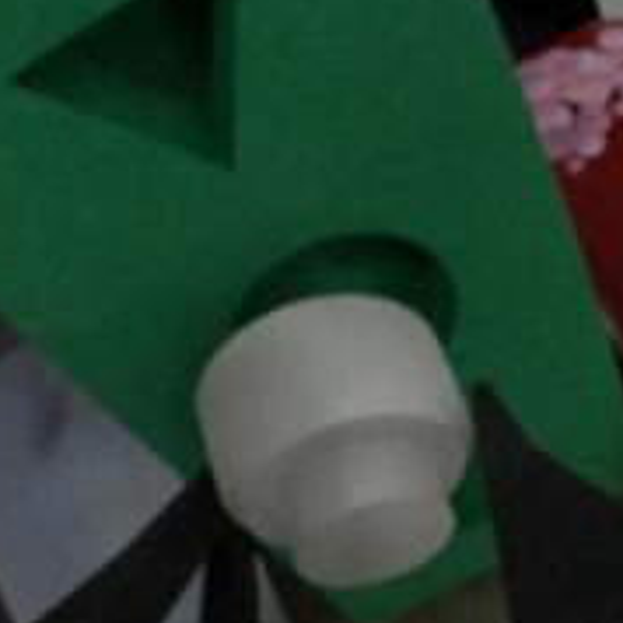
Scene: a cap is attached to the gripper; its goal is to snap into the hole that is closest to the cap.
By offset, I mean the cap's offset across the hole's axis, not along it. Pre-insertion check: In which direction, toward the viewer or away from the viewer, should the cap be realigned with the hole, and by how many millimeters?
Away from the viewer, 3 mm

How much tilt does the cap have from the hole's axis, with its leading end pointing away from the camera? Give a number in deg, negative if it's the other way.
-4

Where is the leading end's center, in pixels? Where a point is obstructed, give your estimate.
(321, 388)

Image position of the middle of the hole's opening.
(346, 333)

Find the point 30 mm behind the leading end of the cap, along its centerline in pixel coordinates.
(370, 528)

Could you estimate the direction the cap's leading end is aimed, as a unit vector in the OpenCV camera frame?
[-0.24, -0.65, 0.72]

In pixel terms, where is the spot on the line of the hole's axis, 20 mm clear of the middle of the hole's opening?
(379, 407)

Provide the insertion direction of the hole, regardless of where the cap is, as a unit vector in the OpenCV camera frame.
[-0.25, -0.59, 0.76]

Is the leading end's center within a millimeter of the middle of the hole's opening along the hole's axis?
no

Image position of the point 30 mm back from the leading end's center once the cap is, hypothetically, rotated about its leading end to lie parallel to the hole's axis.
(373, 521)

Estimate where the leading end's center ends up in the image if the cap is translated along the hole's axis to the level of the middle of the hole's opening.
(303, 340)

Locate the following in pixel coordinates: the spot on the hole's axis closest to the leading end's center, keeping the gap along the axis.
(367, 379)

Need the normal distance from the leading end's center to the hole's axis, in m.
0.009 m
